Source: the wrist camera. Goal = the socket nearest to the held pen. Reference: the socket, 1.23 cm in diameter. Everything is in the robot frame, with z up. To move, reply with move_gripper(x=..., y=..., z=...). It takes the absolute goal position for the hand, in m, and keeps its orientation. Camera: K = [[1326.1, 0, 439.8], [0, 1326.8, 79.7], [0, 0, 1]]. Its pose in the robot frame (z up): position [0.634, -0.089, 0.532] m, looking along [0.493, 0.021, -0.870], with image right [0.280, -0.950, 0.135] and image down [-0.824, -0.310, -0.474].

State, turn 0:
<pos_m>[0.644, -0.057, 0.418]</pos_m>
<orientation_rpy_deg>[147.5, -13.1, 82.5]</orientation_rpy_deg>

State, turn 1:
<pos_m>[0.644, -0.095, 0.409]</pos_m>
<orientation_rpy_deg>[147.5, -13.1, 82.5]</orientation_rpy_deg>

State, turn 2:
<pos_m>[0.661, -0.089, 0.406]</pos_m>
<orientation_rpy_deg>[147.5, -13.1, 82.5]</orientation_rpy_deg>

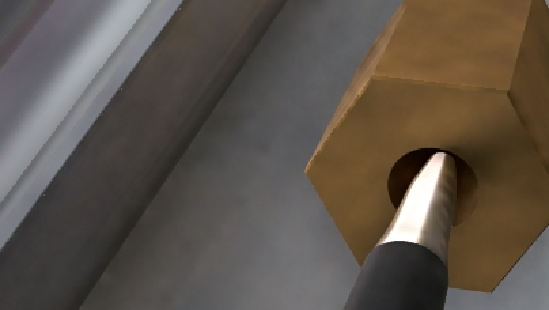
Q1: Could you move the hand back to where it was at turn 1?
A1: move_gripper(x=0.644, y=-0.095, z=0.409)
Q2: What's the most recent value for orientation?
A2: [147.5, -13.1, 82.5]
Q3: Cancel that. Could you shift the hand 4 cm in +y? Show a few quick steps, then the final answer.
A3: Now at [0.661, -0.089, 0.406]
Move by [0.000, 0.040, 0.000]
x: 0.661 + 0.000 = 0.661
y: -0.089 + 0.040 = -0.049
z: 0.406 + 0.000 = 0.406
Answer: move_gripper(x=0.661, y=-0.049, z=0.406)
